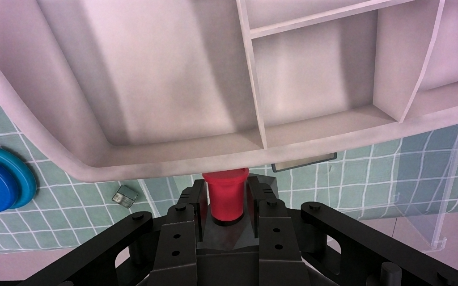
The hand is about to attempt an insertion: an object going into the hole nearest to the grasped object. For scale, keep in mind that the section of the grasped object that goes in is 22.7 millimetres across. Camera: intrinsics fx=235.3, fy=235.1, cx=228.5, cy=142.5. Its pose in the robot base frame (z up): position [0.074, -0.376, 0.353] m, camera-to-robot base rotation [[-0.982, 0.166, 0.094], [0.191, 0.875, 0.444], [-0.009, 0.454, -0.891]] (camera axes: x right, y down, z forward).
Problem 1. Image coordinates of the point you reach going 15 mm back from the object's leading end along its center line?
(226, 193)
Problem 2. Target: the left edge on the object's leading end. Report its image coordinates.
(212, 215)
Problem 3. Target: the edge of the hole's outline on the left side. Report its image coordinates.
(211, 217)
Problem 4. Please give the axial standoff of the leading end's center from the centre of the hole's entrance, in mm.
5
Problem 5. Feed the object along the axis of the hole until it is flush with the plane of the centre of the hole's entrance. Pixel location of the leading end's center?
(228, 220)
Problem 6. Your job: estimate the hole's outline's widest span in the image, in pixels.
35
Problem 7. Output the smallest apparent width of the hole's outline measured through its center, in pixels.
24
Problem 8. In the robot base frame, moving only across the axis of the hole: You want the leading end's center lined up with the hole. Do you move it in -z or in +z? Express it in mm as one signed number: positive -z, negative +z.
7
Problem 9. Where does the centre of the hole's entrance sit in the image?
(227, 212)
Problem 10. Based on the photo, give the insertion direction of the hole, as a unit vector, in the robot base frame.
[0.00, 1.00, 0.00]
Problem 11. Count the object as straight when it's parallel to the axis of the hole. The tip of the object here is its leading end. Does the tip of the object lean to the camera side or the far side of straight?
It leans to the camera side, by 13°.
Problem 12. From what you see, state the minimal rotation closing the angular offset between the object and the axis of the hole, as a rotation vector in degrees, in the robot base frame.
[-15, 0, 9]
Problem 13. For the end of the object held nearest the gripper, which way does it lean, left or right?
right
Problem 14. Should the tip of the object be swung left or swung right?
It should be swung right.
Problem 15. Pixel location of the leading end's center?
(227, 214)
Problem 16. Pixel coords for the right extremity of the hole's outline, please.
(244, 208)
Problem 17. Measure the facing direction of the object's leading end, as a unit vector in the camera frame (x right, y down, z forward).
[0.03, 0.98, 0.21]
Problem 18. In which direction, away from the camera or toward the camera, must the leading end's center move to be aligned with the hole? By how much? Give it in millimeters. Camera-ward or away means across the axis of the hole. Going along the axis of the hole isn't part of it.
7 mm away
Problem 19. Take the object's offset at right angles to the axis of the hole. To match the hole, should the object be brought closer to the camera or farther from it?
Farther
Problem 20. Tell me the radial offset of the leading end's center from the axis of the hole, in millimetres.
7
